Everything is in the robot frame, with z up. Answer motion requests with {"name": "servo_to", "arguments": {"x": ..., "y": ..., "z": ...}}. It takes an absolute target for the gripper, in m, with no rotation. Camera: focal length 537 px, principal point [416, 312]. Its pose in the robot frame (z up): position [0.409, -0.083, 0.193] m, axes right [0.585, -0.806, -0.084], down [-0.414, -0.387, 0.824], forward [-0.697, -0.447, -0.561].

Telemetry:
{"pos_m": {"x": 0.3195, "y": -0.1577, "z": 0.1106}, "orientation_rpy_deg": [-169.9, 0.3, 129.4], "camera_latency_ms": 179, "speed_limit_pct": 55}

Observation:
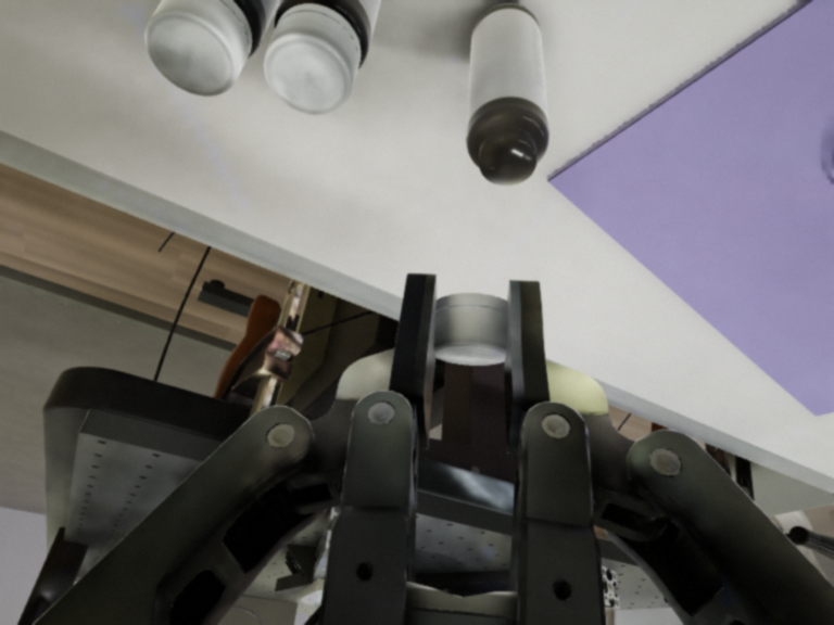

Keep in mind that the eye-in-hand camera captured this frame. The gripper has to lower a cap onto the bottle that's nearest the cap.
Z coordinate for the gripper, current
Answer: 0.1106
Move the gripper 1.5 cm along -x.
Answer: {"name": "servo_to", "arguments": {"x": 0.3045, "y": -0.1577, "z": 0.1106}}
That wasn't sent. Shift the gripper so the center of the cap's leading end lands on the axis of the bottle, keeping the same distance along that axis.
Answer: {"name": "servo_to", "arguments": {"x": 0.3362, "y": -0.1549, "z": 0.1106}}
